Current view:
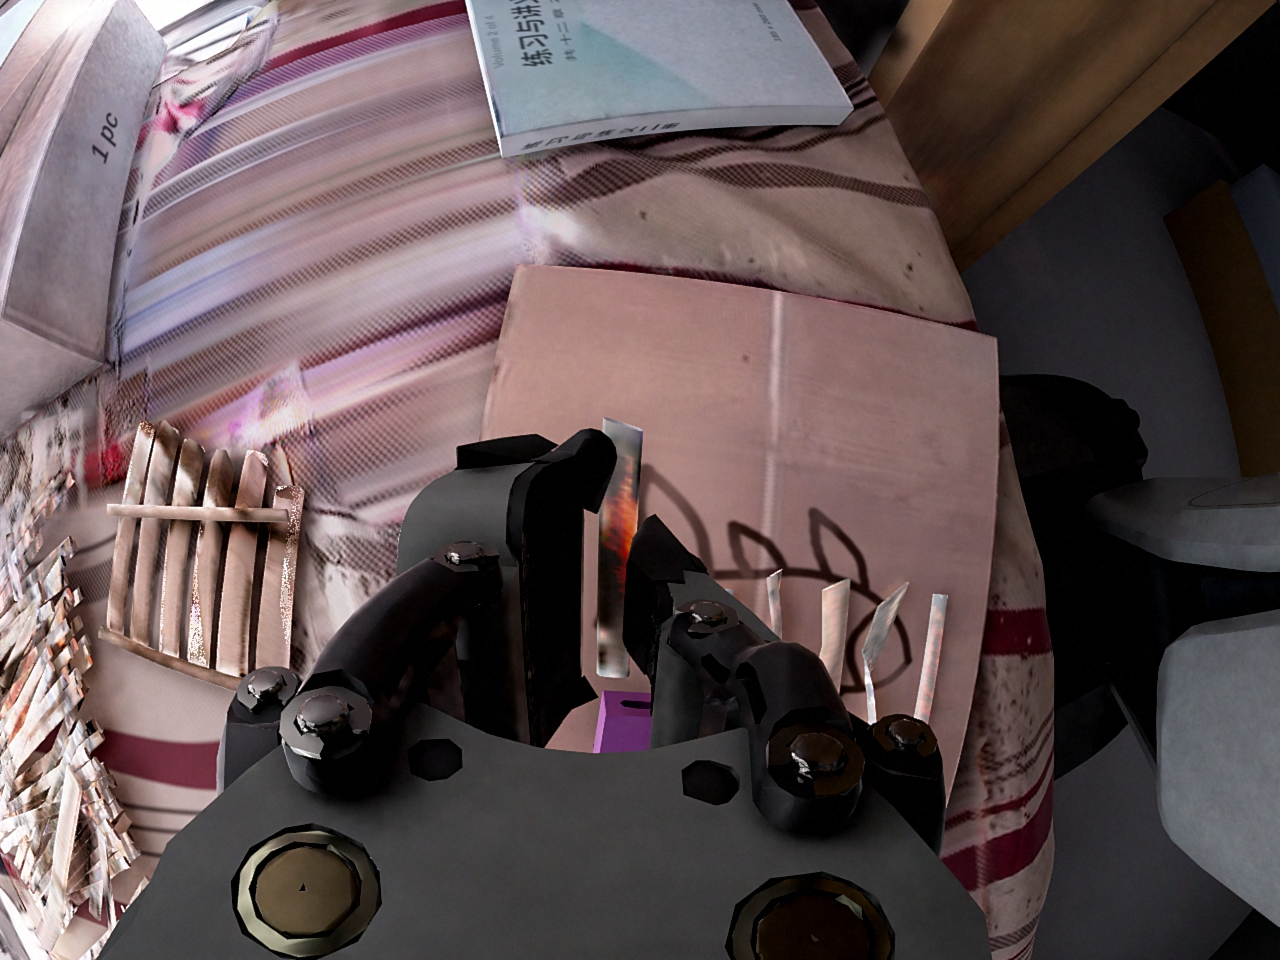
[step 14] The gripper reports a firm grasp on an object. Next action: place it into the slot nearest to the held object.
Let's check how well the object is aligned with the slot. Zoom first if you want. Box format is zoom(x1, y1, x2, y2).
zoom(480, 540, 670, 730)
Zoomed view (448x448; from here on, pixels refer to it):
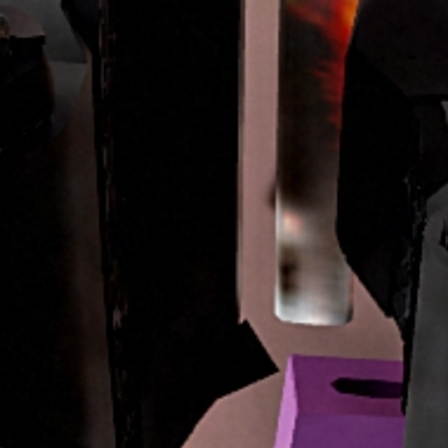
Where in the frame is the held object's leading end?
(313, 319)
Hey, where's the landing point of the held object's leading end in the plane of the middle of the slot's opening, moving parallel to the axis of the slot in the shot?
(303, 380)
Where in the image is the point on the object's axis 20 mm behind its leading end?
(320, 172)
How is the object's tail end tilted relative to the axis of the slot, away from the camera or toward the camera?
Toward
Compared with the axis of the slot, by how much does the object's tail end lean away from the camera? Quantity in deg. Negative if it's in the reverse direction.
-7
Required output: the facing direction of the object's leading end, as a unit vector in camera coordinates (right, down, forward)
[-0.06, 0.94, 0.34]
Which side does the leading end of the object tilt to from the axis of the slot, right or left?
Right
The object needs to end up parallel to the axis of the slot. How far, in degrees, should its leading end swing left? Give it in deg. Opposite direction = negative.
+5
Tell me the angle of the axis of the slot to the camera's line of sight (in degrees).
54
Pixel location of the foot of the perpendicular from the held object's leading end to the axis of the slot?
(385, 328)
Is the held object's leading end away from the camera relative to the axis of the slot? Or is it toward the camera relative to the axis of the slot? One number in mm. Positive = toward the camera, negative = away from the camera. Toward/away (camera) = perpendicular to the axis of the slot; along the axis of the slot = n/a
+0.8
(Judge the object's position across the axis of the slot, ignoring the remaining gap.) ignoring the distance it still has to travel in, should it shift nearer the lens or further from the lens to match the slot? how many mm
further from the lens, 0.8 mm
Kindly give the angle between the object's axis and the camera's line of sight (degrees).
50
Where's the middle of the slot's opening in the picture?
(373, 388)
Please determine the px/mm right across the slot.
8.7
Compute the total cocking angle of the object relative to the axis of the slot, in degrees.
8
